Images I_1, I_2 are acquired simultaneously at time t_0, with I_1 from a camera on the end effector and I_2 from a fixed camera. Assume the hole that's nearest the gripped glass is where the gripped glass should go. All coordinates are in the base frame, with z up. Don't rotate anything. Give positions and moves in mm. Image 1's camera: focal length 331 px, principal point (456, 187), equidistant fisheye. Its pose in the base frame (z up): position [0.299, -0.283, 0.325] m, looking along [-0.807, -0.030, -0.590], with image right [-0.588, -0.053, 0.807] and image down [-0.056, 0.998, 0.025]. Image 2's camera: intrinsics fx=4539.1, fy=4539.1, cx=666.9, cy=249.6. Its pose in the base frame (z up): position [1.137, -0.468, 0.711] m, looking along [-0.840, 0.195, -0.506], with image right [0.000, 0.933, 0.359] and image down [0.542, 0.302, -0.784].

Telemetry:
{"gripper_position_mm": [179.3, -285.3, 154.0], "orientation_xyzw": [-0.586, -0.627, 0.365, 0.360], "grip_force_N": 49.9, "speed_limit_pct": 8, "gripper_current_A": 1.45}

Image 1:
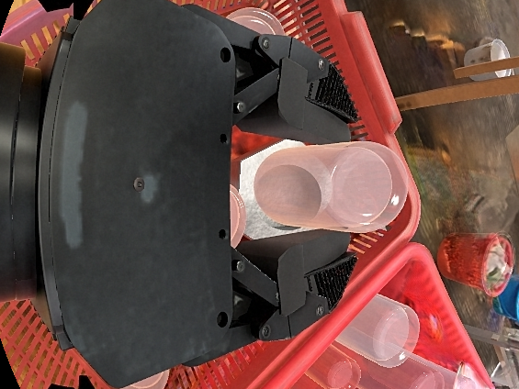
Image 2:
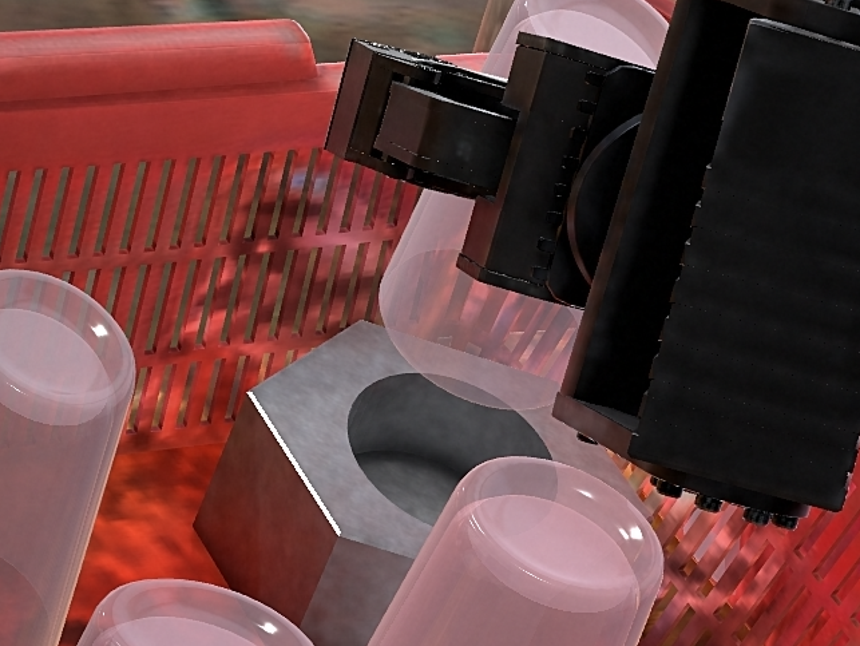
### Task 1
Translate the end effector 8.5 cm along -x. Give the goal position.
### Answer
[94.3, -285.3, 154.0]
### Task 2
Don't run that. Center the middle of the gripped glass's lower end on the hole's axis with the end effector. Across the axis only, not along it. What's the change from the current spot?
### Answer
[-19.8, 10.0, 0.0]
